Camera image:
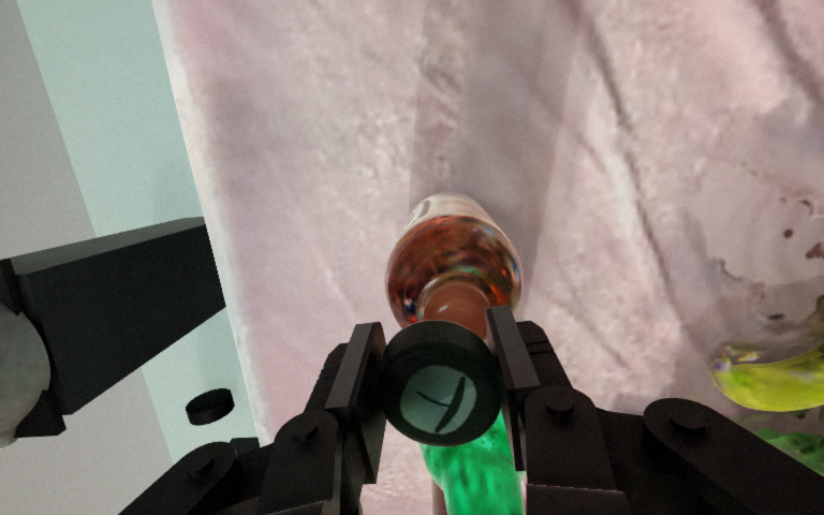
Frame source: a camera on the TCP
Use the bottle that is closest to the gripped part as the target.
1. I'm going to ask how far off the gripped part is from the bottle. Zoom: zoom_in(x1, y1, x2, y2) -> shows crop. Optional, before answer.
zoom_in(280, 210, 520, 450)
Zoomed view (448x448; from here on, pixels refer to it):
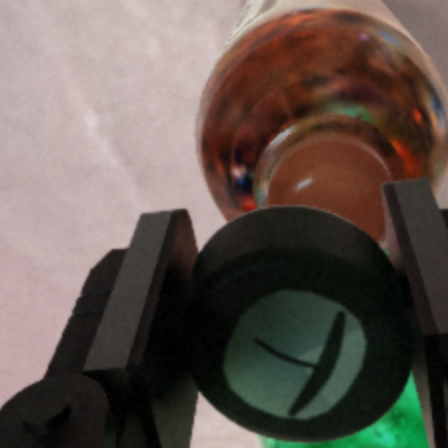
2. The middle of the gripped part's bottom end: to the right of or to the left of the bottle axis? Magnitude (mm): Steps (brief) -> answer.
Leading end at [293, 290], bottle at [332, 214]
Gap along the axis ≈ 35.9 mm
Pushed straight on, it lands at [292, 199]
Its miss has a component of 38.6 px to the left
Scale that way ≈ 5.11 px/mm
Offset = 38.6 / 5.11 = 7.6 mm
So: 7.6 mm left
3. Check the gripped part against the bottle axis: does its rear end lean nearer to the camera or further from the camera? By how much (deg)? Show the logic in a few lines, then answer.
Leading end at [293, 290]
10 mm back along its center line: [293, 330]
If it were straight, that would be at [294, 326]
The difference has a component of 4.0 px further from the camera
At about 6.6 px/mm, that's 4.0 / 6.6 = 0.6 mm
Its rear end leans asin(0.6 / 10) = 3° that way, so its leading end points nearer to the camera
So: 3° further
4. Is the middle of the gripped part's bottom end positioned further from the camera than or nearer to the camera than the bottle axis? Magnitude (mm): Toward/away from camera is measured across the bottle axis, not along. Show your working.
Leading end at [293, 290], bottle at [332, 214]
Gap along the axis ≈ 35.9 mm
Pushed straight on, it lands at [292, 199]
Its miss has a component of 17.5 px nearer to the camera
Scale that way ≈ 4.79 px/mm
Offset = 17.5 / 4.79 = 3.7 mm
So: 3.7 mm nearer
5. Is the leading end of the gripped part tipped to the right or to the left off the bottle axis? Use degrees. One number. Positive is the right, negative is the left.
1
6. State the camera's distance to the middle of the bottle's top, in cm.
15.1 cm
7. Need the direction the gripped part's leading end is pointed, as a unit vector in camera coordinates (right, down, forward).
[0.07, -0.29, 0.95]
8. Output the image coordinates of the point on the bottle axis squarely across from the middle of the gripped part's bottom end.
[346, 309]
